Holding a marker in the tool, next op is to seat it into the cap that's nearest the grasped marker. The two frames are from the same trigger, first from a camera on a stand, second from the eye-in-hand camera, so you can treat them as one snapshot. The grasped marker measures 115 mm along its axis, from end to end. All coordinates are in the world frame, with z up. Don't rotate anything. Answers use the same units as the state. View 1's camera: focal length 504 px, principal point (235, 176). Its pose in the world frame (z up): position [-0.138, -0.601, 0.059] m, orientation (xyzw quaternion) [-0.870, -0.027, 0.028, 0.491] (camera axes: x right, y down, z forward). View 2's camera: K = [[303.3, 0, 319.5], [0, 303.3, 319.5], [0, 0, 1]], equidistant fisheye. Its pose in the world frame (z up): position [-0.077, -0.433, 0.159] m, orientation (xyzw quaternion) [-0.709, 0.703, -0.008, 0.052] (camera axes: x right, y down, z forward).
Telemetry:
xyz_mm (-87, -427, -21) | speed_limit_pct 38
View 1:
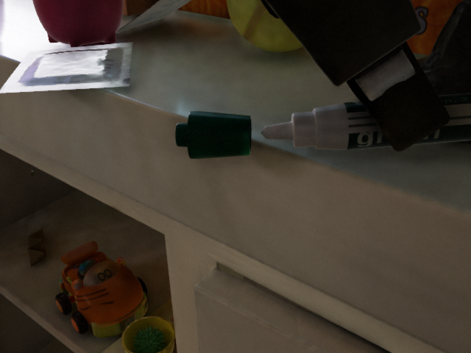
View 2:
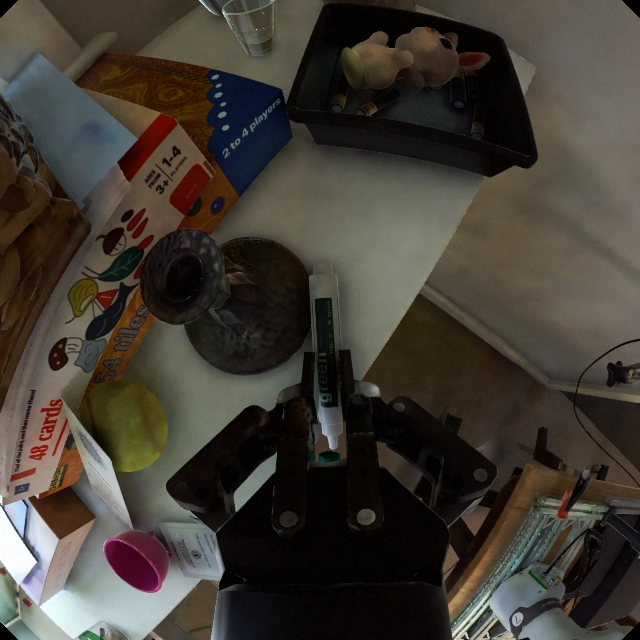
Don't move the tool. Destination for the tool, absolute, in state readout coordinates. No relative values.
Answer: (-87, -427, -21)

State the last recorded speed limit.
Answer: 38%
